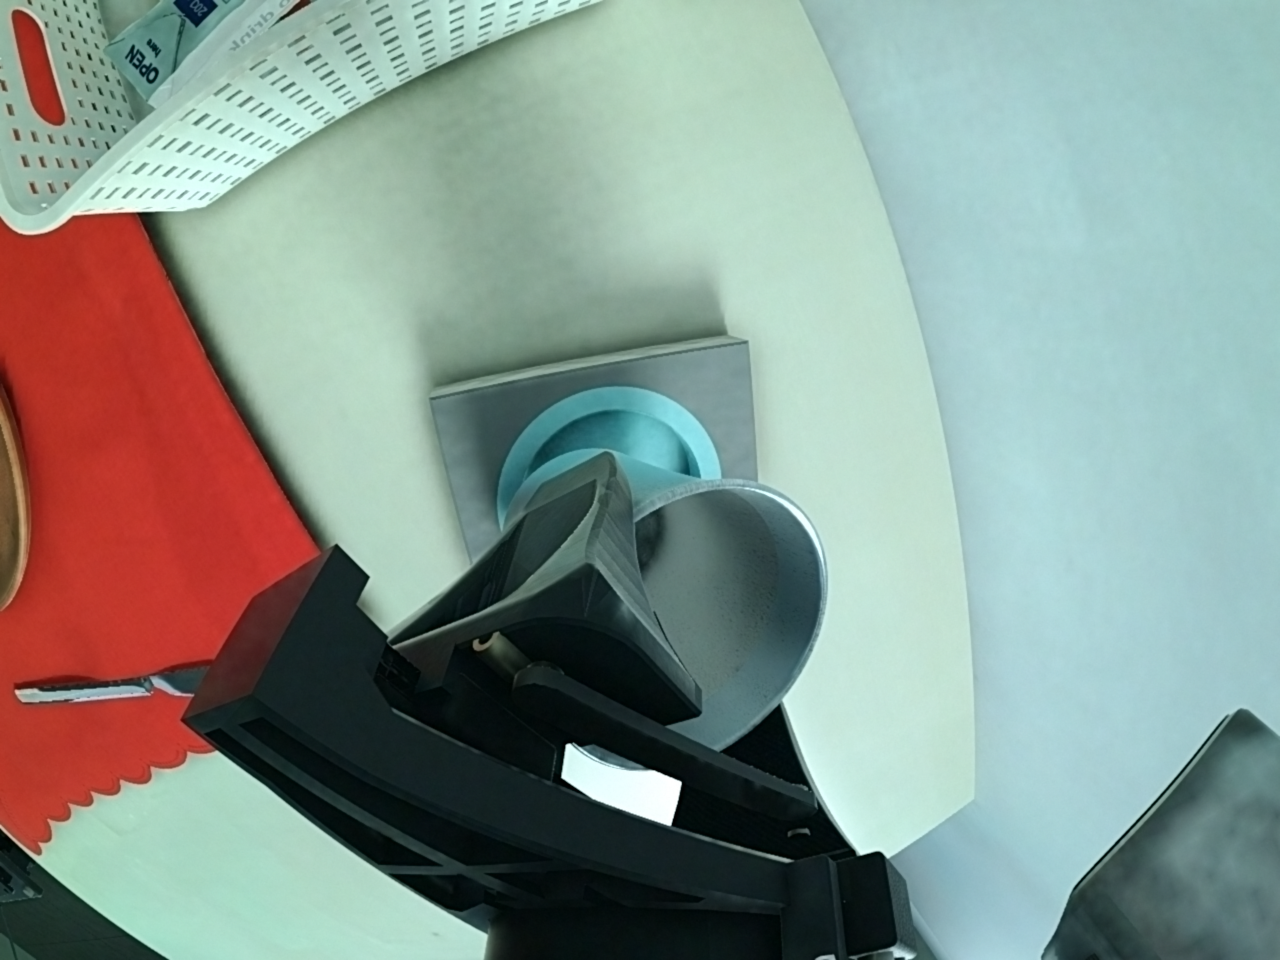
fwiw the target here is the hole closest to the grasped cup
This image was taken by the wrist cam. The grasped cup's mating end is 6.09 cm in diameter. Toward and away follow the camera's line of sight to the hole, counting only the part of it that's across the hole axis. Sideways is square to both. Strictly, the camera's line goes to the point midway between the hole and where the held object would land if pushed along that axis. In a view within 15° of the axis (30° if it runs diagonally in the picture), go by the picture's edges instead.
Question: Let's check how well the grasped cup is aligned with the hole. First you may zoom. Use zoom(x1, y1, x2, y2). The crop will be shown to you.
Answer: zoom(390, 350, 810, 770)
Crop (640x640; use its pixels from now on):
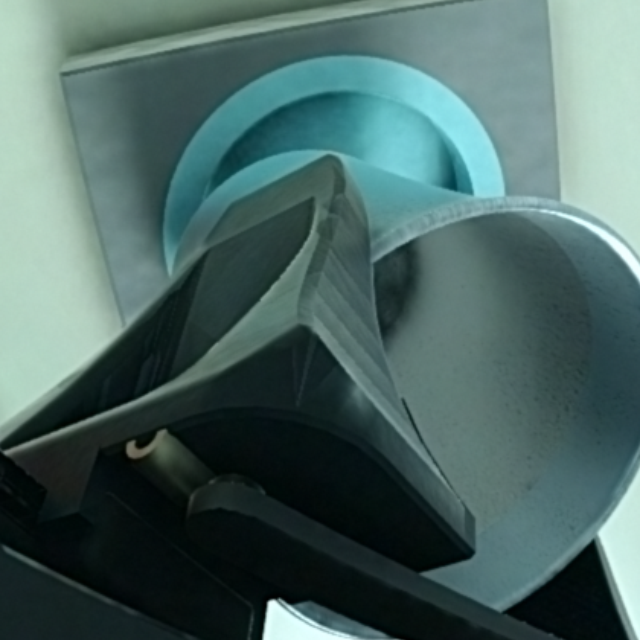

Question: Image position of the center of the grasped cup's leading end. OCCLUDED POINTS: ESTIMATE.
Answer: x=295, y=277

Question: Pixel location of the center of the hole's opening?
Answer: x=340, y=230

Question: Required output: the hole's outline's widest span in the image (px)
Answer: 283 px

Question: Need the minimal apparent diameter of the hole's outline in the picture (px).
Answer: 257 px

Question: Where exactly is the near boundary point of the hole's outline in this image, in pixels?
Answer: x=283, y=104

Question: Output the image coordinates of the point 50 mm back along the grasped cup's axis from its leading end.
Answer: x=395, y=370

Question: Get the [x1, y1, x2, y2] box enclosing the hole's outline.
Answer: [198, 90, 475, 355]

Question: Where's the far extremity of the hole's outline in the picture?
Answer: x=392, y=340

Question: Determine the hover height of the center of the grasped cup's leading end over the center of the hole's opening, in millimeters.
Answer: 7.4 mm

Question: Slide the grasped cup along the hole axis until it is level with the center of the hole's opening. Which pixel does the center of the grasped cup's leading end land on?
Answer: x=290, y=264

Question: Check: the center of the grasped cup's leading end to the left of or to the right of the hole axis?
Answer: Left

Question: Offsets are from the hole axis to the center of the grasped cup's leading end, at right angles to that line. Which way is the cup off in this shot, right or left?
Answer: It's off to the left.

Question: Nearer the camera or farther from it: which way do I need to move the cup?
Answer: Nearer the camera.

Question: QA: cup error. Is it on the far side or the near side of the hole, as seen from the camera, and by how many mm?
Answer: Far side, 2.4 mm

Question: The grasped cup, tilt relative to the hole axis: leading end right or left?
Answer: Left
